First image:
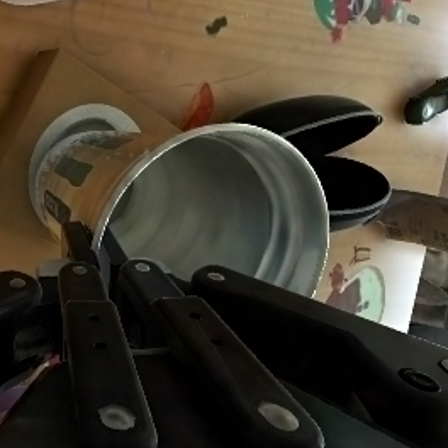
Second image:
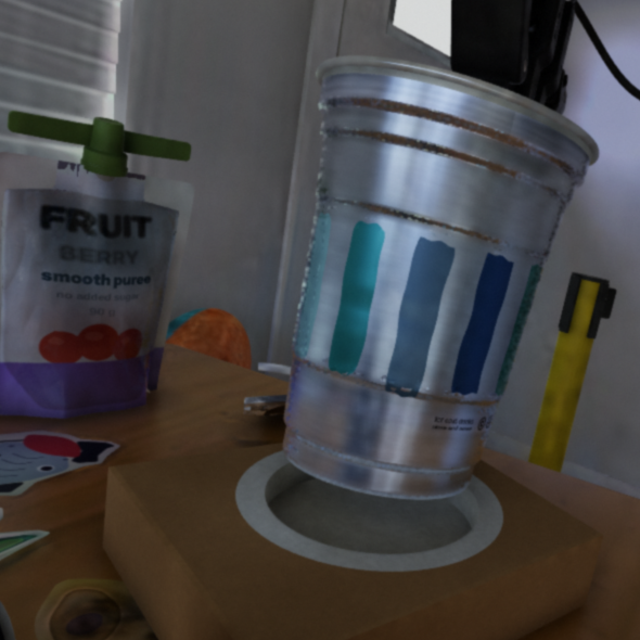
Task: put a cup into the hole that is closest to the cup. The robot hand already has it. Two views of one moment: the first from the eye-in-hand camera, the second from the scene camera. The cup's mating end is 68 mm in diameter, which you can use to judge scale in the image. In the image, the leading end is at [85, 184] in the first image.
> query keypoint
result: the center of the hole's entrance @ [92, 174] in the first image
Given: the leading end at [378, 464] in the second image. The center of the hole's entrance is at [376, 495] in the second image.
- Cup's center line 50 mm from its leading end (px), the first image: [122, 206]
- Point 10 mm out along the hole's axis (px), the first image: [100, 177]
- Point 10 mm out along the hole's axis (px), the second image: [381, 468]
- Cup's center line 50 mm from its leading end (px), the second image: [411, 327]
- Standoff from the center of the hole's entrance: 7 mm
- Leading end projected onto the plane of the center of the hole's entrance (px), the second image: [375, 481]
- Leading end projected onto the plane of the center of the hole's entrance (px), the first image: [80, 182]
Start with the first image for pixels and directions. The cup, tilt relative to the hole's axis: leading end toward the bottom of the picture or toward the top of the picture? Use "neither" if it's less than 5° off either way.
neither
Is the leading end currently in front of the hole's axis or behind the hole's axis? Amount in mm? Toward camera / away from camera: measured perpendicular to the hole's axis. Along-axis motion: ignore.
In front, 6 mm
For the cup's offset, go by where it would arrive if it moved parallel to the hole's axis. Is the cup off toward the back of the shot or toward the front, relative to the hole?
Toward the front
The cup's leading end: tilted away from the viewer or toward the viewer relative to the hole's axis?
Away
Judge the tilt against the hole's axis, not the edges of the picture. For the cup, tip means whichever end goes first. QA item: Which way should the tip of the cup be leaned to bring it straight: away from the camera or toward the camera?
The tip should be leaned 8° toward the camera.
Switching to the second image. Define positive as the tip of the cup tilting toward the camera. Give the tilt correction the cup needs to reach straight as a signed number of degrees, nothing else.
-8
